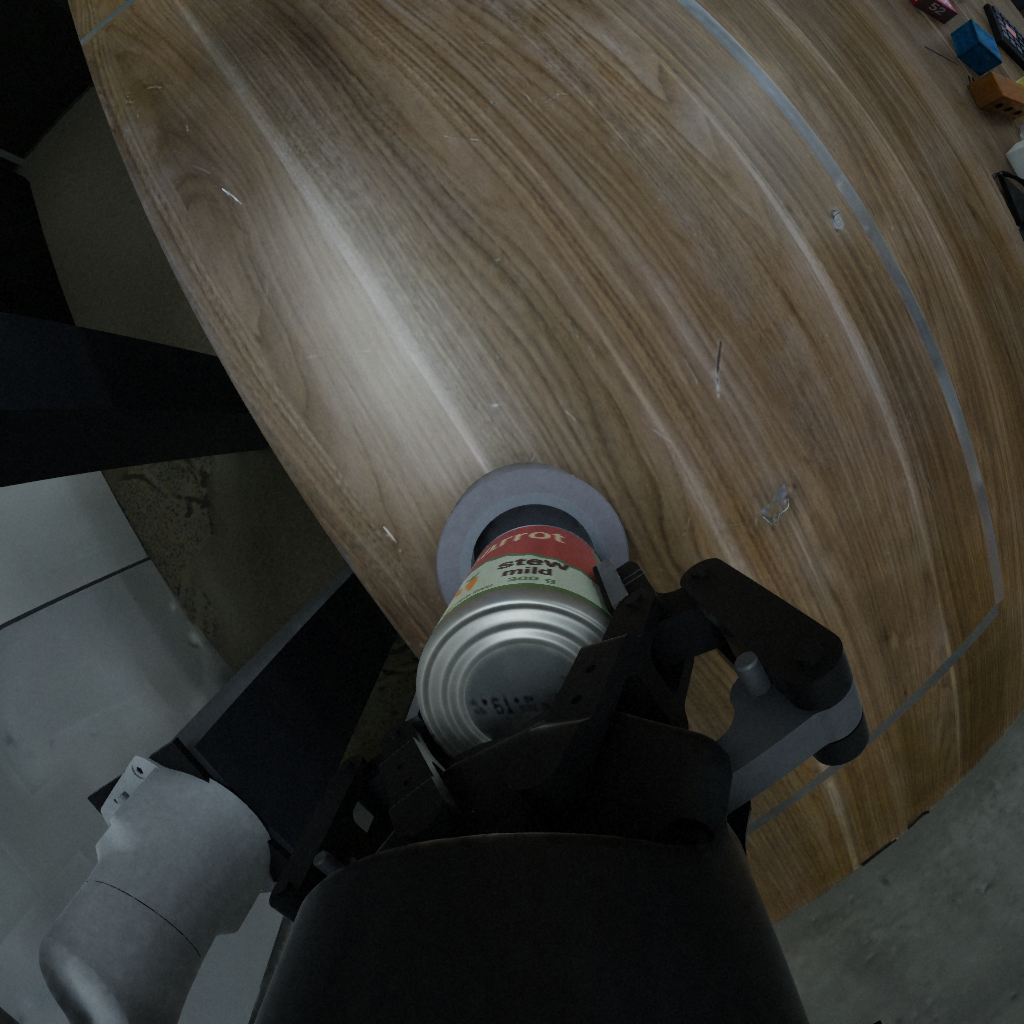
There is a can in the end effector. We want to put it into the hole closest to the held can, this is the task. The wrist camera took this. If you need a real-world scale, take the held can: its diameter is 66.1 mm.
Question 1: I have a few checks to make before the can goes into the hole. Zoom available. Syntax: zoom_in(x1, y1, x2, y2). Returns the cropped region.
zoom_in(320, 430, 690, 800)
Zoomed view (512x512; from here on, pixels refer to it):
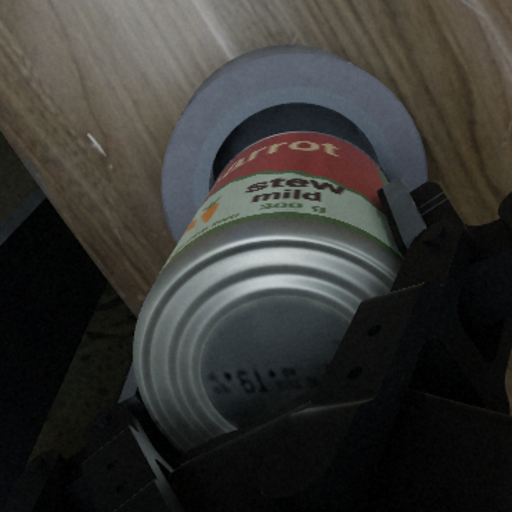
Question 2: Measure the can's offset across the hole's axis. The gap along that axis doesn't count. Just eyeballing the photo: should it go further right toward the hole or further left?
It should go further right.
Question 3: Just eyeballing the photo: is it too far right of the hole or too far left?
It's too far left.
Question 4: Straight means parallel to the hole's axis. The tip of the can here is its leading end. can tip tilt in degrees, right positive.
6
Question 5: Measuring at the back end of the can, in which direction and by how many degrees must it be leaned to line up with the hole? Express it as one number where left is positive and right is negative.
-6°
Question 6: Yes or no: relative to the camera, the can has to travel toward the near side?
Yes
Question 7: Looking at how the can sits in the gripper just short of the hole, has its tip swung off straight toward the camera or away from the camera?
Its tip has swung 2° away from the camera.
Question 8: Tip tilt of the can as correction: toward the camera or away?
As correction, the tip should be tilted 2° toward the camera.
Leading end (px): [302, 225]
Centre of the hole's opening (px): [296, 189]
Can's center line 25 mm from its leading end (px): [299, 250]
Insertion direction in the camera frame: [-0.03, -0.16, 0.99]
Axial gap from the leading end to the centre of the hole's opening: 36 mm
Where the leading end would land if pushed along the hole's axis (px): [294, 195]
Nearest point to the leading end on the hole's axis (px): [304, 217]
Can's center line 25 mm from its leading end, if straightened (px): [309, 250]
